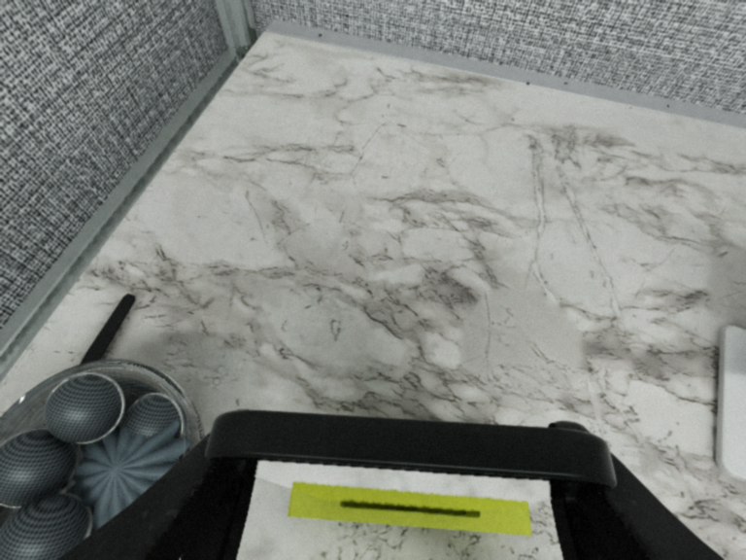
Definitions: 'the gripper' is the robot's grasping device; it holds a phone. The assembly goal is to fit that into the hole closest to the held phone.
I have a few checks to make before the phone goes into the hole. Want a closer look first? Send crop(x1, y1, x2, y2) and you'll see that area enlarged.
crop(280, 120, 720, 560)
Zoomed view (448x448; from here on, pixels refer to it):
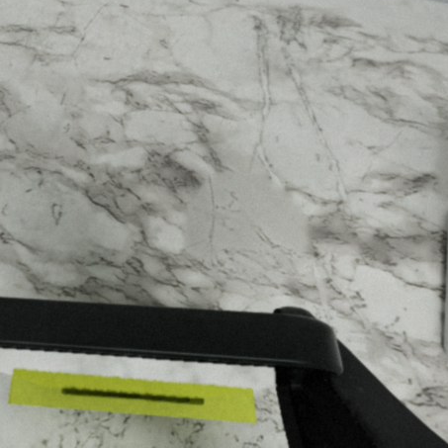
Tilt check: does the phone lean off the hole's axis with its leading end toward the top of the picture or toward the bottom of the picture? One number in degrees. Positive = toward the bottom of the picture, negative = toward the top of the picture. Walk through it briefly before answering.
Leading end at (121, 383)
50 mm back along its center line: (121, 374)
If it were straight, that would be at (132, 383)
The difference has a component of 8.9 px toward the top of the picture
At about 3.18 px/mm, that's 8.9 / 3.18 = 2.8 mm
Its tail end leans asin(2.8 / 50) = 3° that way, so its leading end points toward the bottom of the picture
Answer: 3
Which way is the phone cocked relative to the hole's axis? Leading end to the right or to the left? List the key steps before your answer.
Leading end at (121, 383)
50 mm back along its center line: (121, 374)
If it were straight, that would be at (132, 383)
The difference has a component of 10.7 px to the left
At about 2.79 px/mm, that's 10.7 / 2.79 = 3.8 mm
Its tail end leans asin(3.8 / 50) = 4° that way, so its leading end points to the right
Answer: Right
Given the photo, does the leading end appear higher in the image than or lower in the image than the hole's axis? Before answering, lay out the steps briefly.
Leading end at (121, 383), hole at (132, 389)
Gap along the axis ≈ 21.8 mm
Pushed straight in, it lands at (117, 383)
Its miss has a component of 5.9 px toward the top of the picture
Scale that way ≈ 2.24 px/mm
Offset = 5.9 / 2.24 = 2.6 mm
Answer: Higher
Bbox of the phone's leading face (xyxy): [57, 369, 185, 398]
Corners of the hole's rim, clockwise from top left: (62, 373), (203, 384), (204, 405), (60, 394)
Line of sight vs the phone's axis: 3°
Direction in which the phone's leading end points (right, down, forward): [0.05, 0.53, 0.85]
